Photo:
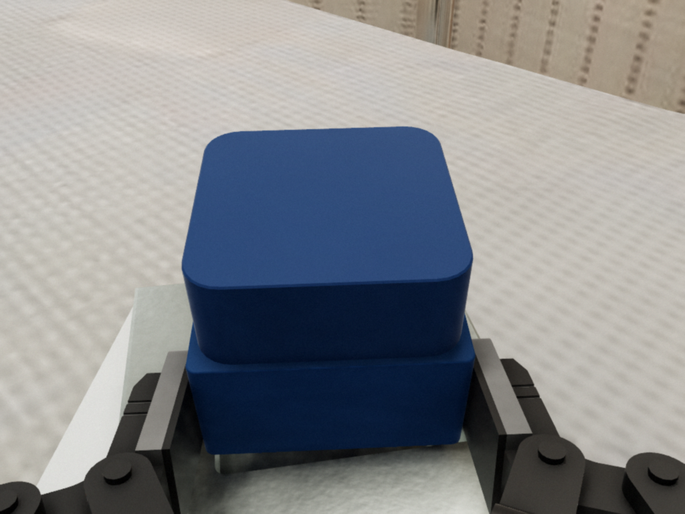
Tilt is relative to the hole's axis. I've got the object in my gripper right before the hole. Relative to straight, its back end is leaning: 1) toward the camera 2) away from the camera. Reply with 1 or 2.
1

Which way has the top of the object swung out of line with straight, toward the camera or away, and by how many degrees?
Toward the camera, 6°

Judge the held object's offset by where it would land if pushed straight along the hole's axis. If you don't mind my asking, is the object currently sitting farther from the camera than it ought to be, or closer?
closer

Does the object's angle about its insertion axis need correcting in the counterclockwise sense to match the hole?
Yes.

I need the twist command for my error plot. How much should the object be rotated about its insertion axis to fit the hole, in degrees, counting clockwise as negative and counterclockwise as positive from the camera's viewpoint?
7°

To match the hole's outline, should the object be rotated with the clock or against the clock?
against
